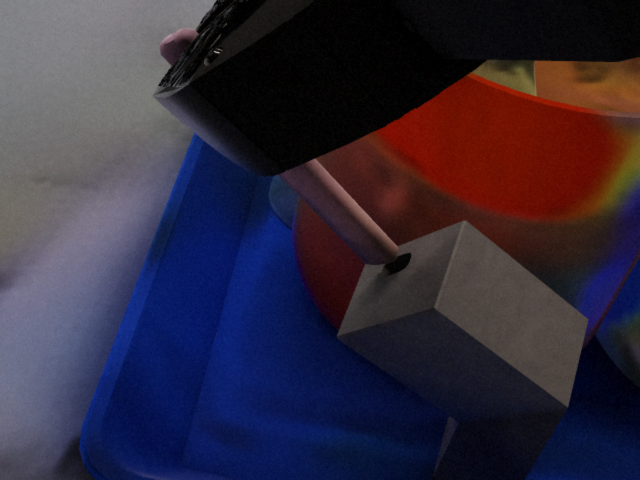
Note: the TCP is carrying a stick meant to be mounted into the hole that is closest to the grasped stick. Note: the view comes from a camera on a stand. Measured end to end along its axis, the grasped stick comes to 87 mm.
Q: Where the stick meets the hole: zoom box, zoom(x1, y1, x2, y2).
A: zoom(240, 150, 430, 340)
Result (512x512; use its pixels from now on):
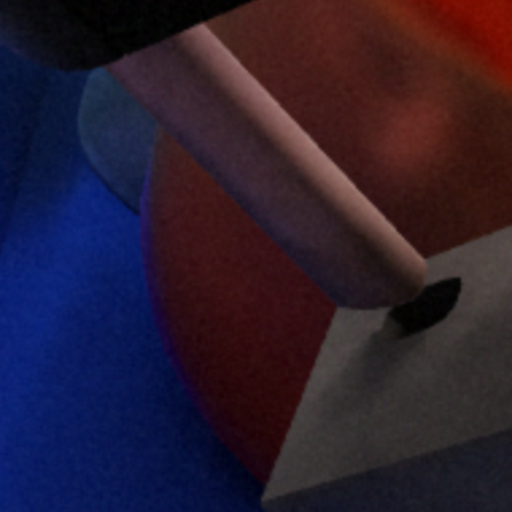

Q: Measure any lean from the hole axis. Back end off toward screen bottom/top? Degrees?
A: Toward screen top, 8°

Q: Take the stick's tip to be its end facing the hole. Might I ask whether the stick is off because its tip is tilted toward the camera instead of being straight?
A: No

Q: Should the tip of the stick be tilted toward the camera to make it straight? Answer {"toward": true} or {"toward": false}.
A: {"toward": true}

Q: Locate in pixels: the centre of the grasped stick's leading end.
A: [390, 293]

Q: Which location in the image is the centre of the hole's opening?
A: [420, 310]

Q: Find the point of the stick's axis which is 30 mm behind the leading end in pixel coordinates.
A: [215, 111]

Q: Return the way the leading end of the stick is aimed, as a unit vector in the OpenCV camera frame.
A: [0.61, 0.61, 0.50]

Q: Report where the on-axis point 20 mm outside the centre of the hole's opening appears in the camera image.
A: [278, 203]

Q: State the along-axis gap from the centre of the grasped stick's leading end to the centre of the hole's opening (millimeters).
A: 3.1 mm

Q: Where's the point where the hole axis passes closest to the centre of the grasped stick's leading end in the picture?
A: [398, 293]

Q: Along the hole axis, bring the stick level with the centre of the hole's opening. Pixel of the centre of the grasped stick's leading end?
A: [411, 310]

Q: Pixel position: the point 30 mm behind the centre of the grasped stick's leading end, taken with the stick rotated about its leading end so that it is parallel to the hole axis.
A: [173, 131]
